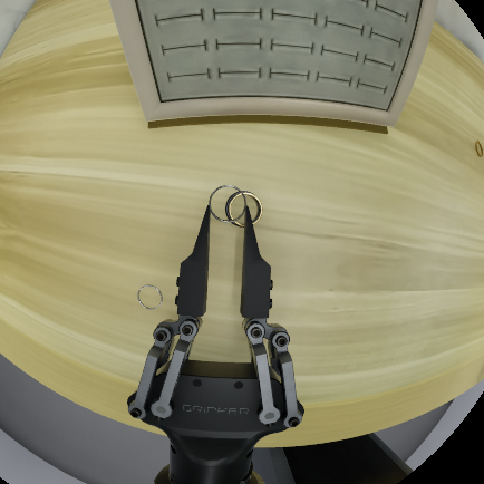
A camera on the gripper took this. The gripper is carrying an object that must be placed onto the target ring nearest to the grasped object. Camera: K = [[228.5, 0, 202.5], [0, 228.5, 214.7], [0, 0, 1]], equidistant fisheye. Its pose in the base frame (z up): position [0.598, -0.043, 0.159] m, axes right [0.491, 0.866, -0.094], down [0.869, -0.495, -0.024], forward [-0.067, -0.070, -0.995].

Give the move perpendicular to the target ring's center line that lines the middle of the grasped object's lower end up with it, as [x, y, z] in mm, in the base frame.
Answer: [8.0, 8.7, 0.0]

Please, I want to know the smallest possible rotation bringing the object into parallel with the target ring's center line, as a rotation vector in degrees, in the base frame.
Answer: [-8, -12, 0]

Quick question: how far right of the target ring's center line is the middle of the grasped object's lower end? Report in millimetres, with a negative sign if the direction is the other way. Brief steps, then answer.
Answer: Leading end at (227, 203), target ring at (245, 209)
Gap along the axis ≈ 14.0 mm
Pushed straight on, it lands at (227, 205)
Its miss has a component of 18.6 px left
Scale that way ≈ 1.61 px/mm
Offset = 18.6 / 1.61 = 11.6 mm
=> -11.6

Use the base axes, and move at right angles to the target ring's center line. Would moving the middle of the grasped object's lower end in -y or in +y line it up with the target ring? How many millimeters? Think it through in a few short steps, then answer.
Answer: Move right ≈ 11.5 mm, along [0.49, 0.87, 0.00]
Move down in the image ≈ 2.7 mm, along [0.87, -0.49, 0.00]
y: 11.5 × 0.87 + 2.7 × -0.49 = 8.7 mm
=> 8.7 mm +y

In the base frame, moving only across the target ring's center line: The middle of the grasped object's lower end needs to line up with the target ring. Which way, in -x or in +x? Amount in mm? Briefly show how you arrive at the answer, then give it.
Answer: Move right ≈ 11.5 mm, along [0.49, 0.87, 0.00]
Move down in the image ≈ 2.7 mm, along [0.87, -0.49, 0.00]
x: 11.5 × 0.49 + 2.7 × 0.87 = 8.0 mm
=> 8.0 mm +x

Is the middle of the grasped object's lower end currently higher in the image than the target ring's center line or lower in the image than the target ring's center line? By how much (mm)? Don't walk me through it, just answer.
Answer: 2.7 mm higher

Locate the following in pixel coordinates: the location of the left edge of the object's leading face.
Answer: (208, 203)

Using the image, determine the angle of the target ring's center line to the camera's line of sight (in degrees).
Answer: 6

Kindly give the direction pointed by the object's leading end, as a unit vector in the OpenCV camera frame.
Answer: [0.11, -0.22, 0.97]

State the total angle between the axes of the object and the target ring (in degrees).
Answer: 14
